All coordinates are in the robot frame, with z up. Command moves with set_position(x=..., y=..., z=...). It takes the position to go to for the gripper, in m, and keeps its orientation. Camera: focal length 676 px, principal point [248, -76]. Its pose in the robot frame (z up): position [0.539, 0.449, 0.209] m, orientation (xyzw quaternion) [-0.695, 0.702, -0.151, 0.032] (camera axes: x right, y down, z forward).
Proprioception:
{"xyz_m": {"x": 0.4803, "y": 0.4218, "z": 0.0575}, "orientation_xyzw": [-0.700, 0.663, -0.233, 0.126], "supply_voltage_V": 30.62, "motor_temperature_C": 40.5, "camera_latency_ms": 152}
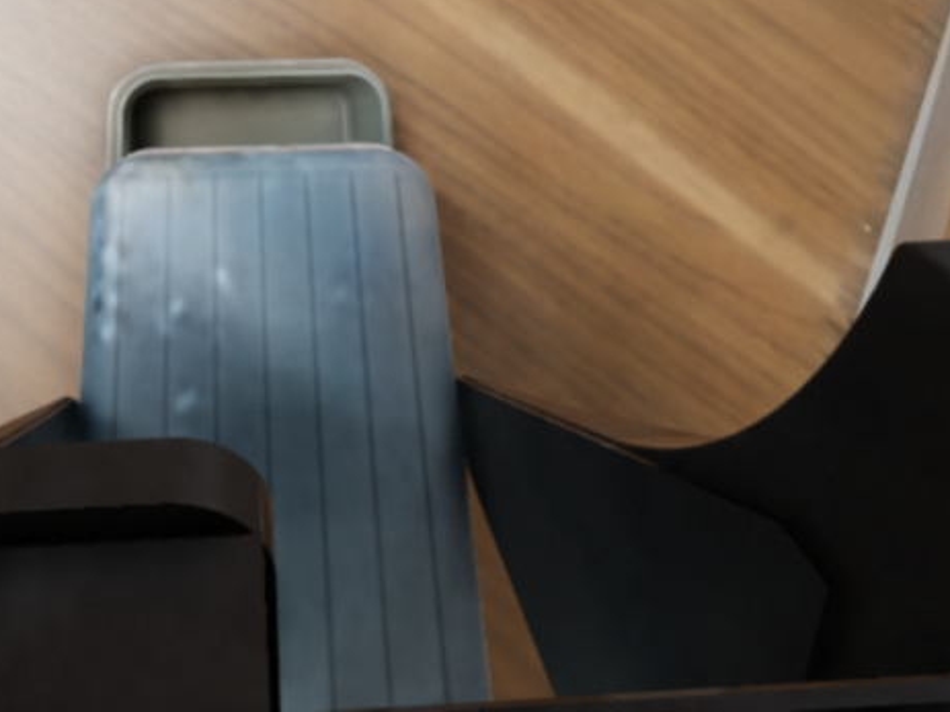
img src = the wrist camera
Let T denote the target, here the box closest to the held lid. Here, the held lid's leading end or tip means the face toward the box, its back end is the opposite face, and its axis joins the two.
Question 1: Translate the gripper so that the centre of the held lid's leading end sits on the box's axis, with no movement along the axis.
set_position(x=0.5009, y=0.4187, z=0.0575)
